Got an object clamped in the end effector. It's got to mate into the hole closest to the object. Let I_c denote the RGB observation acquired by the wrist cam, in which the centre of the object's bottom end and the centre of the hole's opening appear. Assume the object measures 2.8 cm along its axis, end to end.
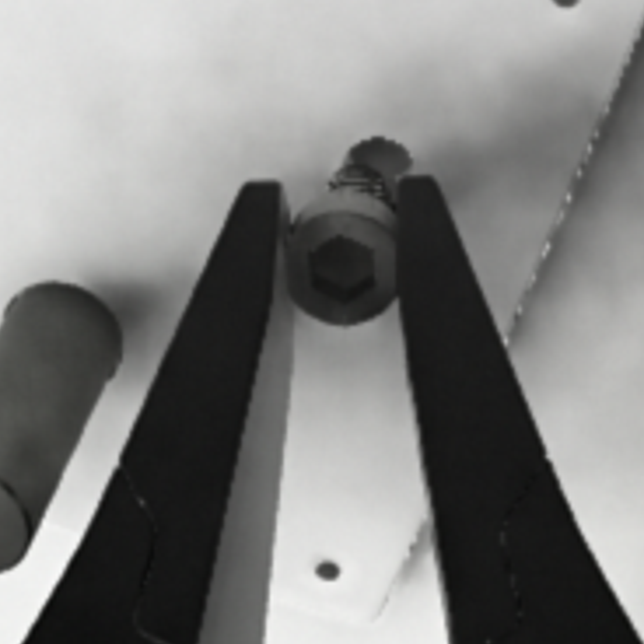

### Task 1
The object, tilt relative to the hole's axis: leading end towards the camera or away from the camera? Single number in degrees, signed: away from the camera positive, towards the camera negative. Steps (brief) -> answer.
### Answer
If it were straight, the object would be seen about 23° from end-on
It's seen about 16° from end-on
Its tail end leans 23 - 16 = 7° towards the camera, so its leading end points away from the camera
Answer: 7
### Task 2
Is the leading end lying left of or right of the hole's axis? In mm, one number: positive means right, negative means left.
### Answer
-2.1
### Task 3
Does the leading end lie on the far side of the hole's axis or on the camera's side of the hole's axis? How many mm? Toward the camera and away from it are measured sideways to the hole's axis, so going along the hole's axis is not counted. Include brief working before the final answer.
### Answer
Leading end at (357, 195), hole at (378, 172)
Gap along the axis ≈ 0.6 mm
Pushed straight in, it lands at (357, 193)
Its miss has a component of 24.1 px away from the camera
Scale that way ≈ 7.51 px/mm
Offset = 24.1 / 7.51 = 3.2 mm
Answer: 3.2 mm to the far side
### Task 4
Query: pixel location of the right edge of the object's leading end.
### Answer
(390, 201)
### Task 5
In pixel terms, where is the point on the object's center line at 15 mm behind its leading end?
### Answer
(349, 231)
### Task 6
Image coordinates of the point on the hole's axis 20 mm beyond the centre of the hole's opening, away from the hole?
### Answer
(367, 239)
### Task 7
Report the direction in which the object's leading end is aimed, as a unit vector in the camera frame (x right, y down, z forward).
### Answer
[0.02, -0.26, 0.97]
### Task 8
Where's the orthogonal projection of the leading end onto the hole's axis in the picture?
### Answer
(378, 174)
